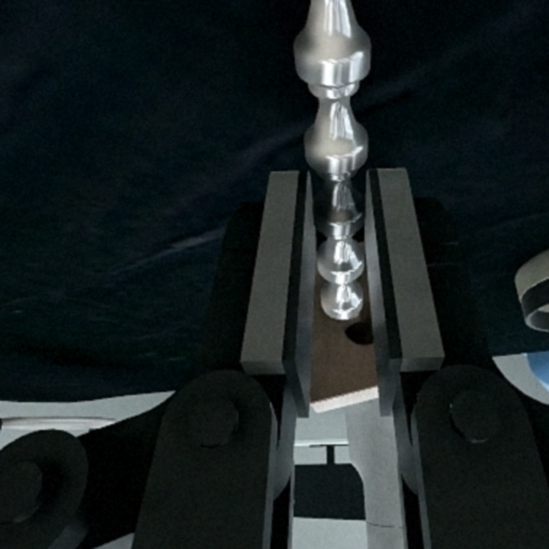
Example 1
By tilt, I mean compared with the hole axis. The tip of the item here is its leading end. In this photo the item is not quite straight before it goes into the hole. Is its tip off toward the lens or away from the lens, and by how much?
Toward the lens, 14°
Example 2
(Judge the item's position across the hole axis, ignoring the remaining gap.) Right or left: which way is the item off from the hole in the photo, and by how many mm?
Left, 6.6 mm
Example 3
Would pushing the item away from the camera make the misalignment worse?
No
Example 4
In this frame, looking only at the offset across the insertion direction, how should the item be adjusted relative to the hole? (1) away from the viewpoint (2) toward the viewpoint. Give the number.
1
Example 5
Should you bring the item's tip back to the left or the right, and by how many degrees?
The left, 2°
